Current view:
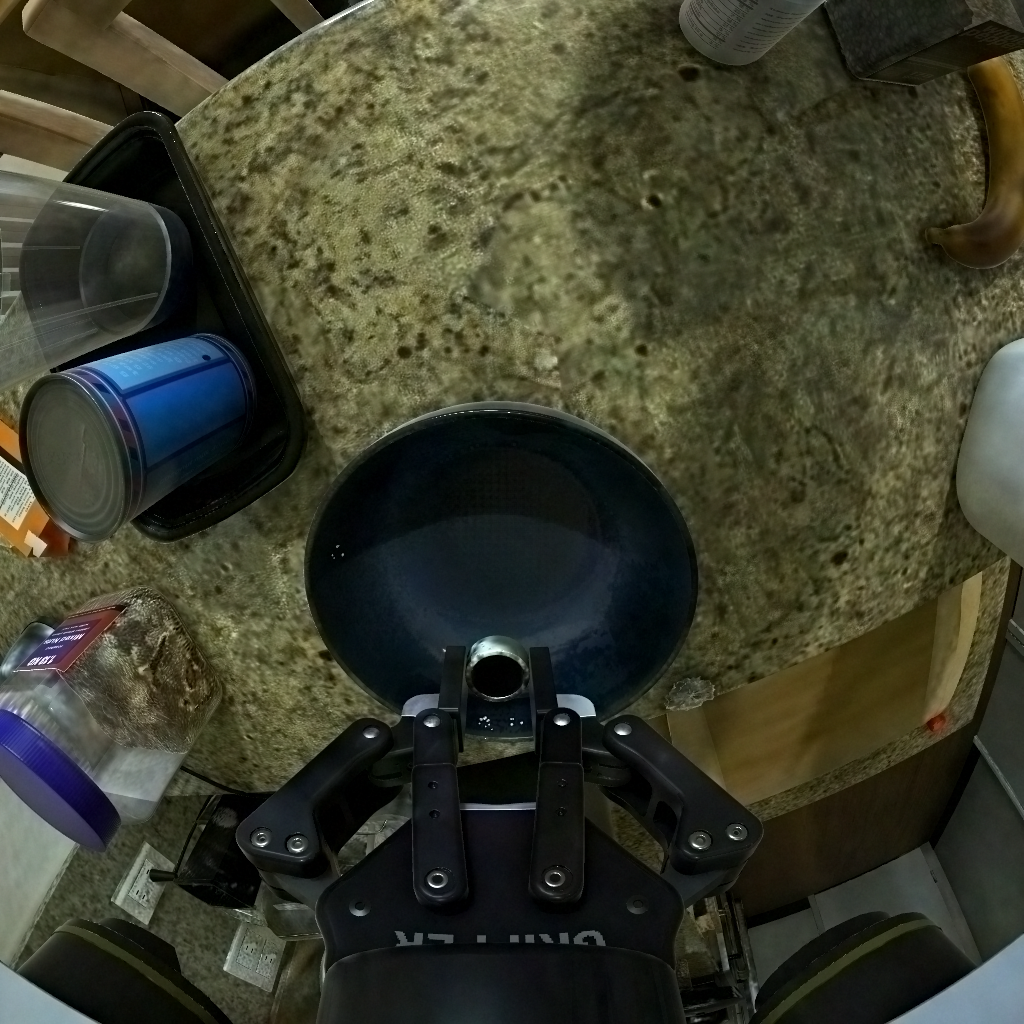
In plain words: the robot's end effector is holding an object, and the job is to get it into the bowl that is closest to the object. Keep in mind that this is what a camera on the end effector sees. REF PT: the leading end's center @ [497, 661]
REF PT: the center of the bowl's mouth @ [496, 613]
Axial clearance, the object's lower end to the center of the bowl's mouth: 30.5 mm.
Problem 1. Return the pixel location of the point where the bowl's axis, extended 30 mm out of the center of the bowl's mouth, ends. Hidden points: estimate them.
[491, 658]

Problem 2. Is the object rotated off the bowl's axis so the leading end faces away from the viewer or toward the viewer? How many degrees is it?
away, 9 degrees

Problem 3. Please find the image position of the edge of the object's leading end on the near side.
[500, 635]

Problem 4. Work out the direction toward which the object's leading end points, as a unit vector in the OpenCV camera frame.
[-0.02, -0.28, 0.96]

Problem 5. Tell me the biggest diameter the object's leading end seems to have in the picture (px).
62 px

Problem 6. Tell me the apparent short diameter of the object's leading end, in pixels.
51 px

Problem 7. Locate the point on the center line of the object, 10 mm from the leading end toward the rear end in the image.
[497, 676]

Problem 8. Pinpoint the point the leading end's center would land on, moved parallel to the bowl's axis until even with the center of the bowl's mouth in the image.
[502, 614]

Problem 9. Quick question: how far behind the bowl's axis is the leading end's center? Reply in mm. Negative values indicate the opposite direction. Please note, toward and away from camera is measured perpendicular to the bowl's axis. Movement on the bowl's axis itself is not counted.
0.5
